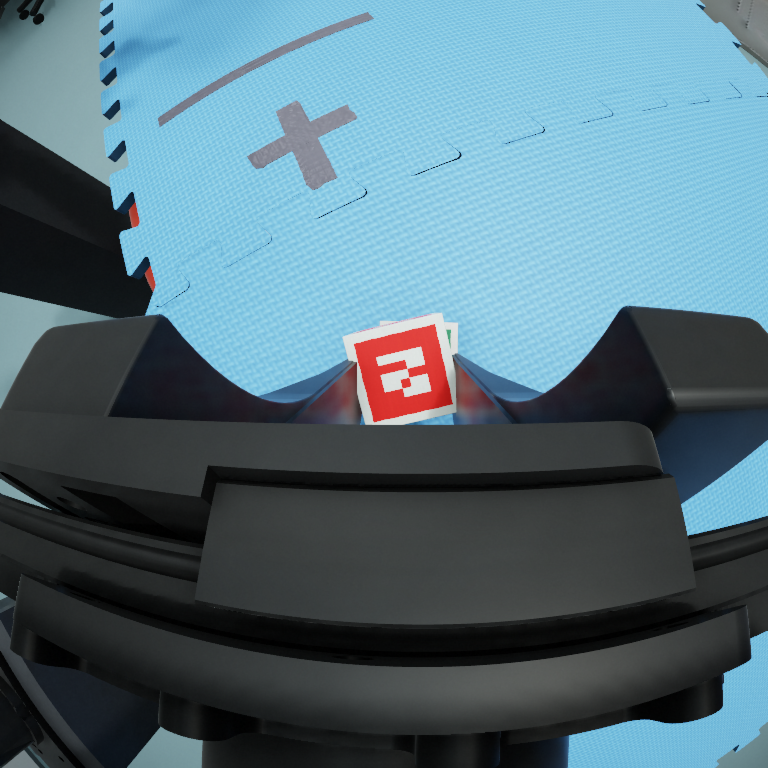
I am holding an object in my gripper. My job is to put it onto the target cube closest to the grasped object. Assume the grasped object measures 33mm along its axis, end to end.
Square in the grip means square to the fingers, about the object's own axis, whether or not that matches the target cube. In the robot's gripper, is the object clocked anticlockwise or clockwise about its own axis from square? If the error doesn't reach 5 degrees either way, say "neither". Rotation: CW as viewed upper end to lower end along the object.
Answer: Anticlockwise

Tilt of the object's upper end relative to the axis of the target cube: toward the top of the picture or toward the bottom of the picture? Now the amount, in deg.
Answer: Down, 11 degrees

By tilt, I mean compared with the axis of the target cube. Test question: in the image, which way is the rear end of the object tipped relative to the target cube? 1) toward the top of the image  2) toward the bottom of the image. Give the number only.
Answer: 2

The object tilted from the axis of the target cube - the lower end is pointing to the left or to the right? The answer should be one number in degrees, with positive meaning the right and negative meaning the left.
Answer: -1

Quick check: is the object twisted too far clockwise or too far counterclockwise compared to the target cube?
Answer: counterclockwise

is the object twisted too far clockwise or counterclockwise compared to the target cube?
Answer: counterclockwise

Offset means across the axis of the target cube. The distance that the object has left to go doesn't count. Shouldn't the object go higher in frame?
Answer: Yes

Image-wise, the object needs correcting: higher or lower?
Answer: Higher

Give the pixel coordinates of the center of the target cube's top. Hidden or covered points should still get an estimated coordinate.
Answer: (417, 360)

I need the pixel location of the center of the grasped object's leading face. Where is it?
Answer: (404, 361)

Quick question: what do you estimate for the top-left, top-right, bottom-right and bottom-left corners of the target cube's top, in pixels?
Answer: (379, 320), (458, 322), (456, 402), (376, 399)

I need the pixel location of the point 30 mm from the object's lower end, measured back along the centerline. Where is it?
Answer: (403, 372)

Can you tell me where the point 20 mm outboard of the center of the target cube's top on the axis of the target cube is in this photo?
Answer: (417, 356)

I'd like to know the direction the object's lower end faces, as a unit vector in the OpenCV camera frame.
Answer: [0.06, -0.18, 0.98]

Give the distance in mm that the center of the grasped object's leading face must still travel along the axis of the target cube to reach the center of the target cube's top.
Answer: Can't tell exactly when looking along the axis: probably 0 to 10 mm. A look from the side would settle it.

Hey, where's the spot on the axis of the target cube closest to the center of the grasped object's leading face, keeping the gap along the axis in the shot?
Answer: (417, 359)

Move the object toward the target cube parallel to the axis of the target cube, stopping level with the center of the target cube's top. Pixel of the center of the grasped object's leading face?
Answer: (405, 362)
